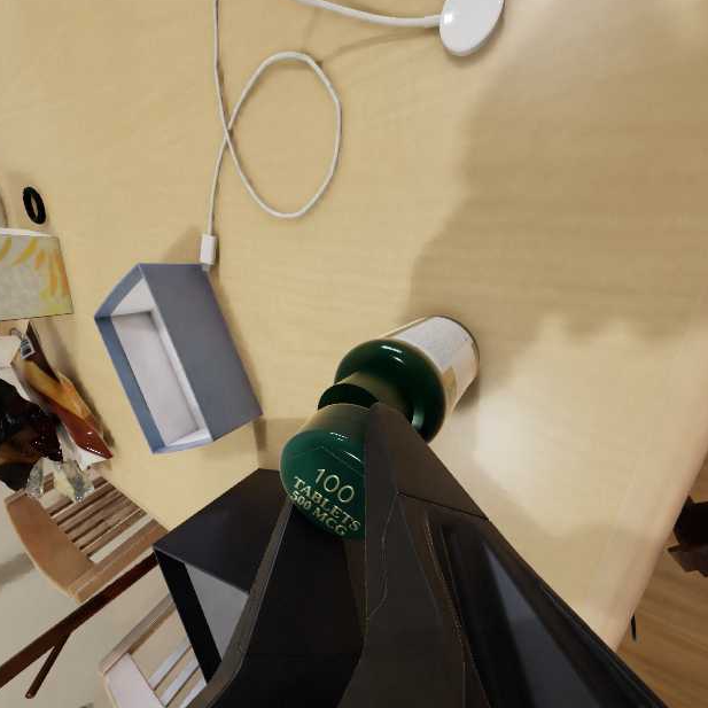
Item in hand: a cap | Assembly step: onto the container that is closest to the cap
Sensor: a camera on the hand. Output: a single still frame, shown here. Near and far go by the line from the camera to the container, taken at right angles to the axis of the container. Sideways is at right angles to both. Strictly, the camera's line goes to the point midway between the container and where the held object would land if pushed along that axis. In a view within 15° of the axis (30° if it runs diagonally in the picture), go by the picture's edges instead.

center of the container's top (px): [352, 425]
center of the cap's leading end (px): [356, 453]
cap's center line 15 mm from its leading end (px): [337, 485]
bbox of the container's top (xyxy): [317, 383, 393, 465]
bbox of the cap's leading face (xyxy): [305, 402, 413, 499]
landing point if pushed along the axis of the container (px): [362, 447]
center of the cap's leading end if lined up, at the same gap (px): [345, 430]

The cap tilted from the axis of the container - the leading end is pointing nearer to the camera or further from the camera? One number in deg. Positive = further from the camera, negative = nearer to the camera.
+0.9

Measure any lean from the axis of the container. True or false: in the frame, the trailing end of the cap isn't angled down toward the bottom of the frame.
False

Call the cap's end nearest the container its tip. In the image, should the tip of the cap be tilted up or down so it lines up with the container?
down

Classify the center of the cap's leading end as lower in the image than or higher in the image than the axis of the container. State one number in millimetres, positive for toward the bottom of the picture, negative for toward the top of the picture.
+8.0
